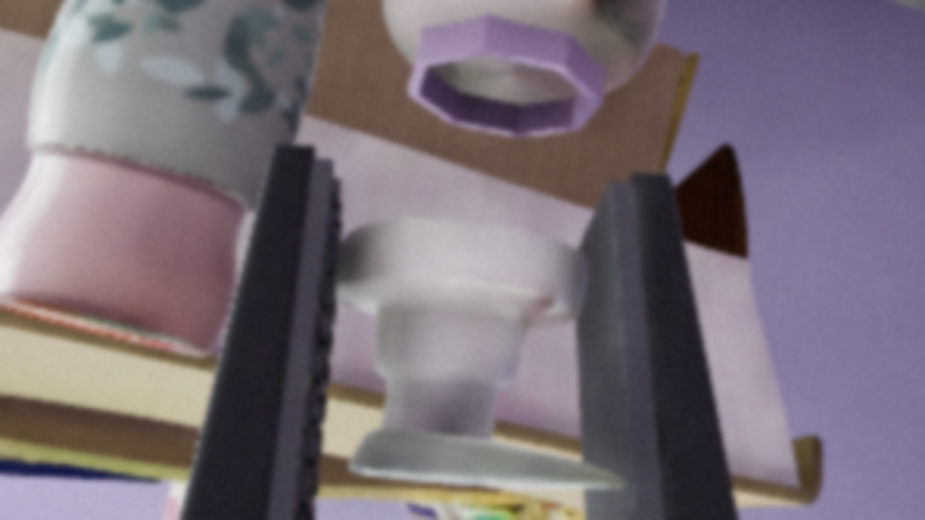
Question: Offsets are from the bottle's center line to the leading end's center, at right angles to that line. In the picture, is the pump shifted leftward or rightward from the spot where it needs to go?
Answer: It's shifted leftward.

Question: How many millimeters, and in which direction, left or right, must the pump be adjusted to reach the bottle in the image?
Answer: 1.7 mm, right

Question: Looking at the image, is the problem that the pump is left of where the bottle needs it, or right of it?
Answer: It's left of it.

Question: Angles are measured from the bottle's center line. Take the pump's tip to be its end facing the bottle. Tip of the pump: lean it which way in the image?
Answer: Right
